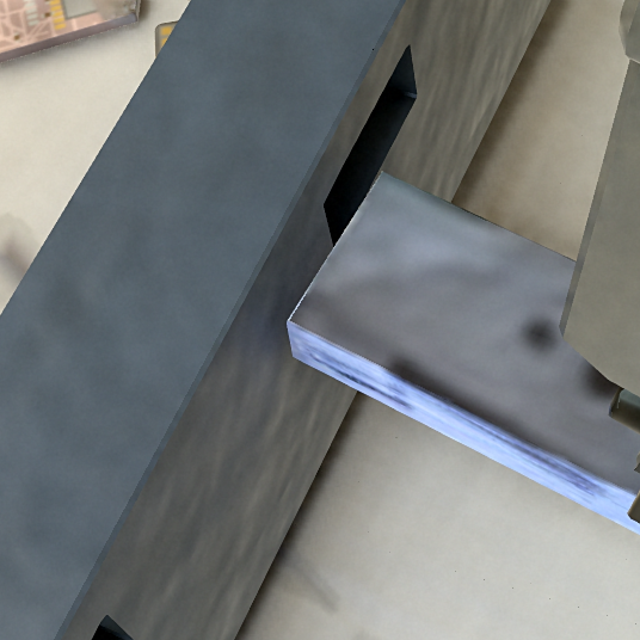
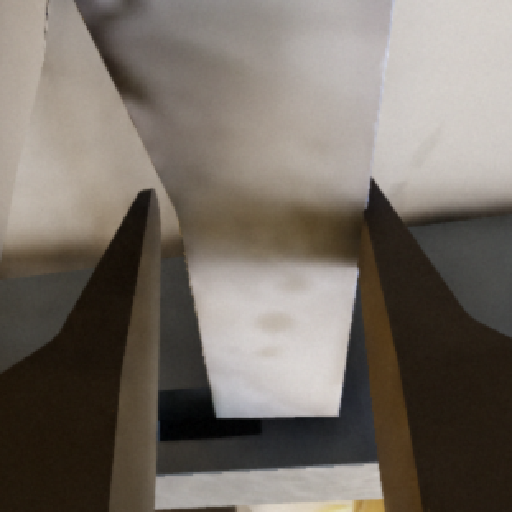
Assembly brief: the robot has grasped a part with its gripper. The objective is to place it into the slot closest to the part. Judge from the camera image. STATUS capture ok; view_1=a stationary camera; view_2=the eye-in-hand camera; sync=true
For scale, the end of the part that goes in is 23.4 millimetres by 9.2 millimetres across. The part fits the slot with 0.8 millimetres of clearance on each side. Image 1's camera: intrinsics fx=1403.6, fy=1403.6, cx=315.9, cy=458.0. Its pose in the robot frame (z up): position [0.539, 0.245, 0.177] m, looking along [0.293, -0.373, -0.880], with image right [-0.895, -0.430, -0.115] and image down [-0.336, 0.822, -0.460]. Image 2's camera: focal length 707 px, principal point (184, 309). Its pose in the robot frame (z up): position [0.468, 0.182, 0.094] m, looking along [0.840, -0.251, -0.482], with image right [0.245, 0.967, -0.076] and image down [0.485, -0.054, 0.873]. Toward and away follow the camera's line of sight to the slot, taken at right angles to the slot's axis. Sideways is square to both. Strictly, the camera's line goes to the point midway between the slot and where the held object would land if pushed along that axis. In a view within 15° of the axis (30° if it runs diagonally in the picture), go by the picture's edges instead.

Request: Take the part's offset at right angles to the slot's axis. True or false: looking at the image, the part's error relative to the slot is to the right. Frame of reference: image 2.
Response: True
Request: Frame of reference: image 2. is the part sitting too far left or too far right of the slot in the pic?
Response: too far right
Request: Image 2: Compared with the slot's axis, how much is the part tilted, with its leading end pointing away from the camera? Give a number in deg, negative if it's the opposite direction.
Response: 0
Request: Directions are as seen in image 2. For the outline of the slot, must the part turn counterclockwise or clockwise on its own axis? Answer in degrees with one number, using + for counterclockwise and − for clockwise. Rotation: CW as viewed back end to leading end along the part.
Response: 1
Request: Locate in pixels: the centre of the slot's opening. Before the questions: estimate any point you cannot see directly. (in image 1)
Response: (372, 147)
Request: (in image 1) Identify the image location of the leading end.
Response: (335, 261)
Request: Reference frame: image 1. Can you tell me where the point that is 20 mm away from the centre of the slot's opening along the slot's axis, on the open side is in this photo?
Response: (528, 193)
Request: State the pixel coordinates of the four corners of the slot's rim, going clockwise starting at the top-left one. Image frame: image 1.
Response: (410, 39), (417, 97), (335, 254), (322, 203)
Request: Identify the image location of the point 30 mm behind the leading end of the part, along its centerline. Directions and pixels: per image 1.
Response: (567, 368)
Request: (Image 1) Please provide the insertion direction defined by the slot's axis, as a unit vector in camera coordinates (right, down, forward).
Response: [-0.90, -0.34, 0.29]
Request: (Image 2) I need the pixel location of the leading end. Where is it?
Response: (275, 397)
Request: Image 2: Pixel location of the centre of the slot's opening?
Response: (197, 412)
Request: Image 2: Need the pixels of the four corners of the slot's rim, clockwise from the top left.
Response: (138, 392), (259, 382), (261, 434), (135, 443)
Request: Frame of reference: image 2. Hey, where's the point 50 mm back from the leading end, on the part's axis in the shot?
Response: (258, 232)
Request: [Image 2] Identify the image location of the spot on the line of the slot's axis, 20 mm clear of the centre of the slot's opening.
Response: (170, 370)
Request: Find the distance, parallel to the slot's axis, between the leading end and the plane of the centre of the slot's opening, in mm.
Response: 2 mm
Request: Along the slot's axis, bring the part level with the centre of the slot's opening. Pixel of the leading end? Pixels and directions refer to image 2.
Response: (276, 401)
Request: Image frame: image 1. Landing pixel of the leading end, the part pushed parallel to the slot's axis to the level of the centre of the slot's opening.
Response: (319, 256)
